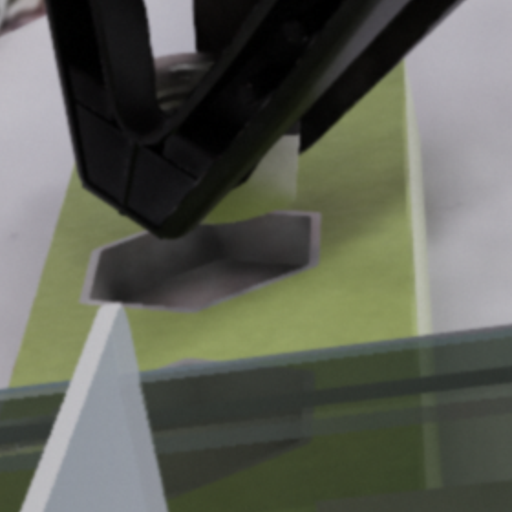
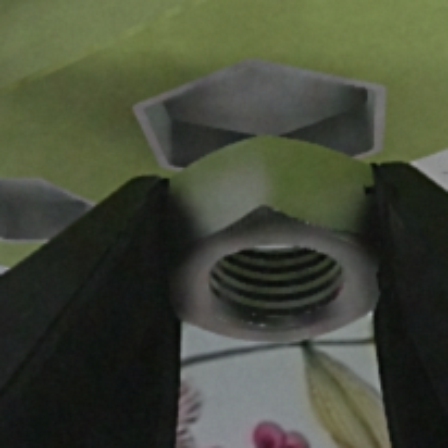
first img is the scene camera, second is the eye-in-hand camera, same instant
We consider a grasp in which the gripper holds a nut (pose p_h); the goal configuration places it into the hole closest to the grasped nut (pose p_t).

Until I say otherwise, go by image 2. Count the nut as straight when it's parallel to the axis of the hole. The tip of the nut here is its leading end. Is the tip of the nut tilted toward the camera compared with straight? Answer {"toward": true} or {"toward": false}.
{"toward": false}
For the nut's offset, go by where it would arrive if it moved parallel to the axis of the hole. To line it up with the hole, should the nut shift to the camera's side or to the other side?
the other side
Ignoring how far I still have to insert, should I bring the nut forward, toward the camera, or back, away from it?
I should bring it back.
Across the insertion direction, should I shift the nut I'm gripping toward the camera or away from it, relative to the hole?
I should shift it away from the camera.
